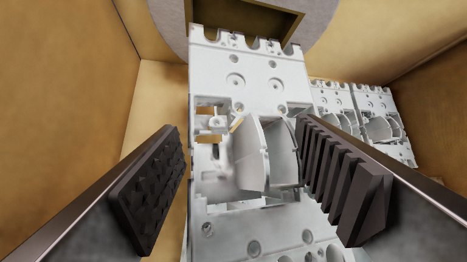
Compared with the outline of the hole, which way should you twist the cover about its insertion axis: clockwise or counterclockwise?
Twist it counterclockwise.
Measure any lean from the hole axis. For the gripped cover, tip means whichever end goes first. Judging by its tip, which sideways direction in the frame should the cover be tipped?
Right
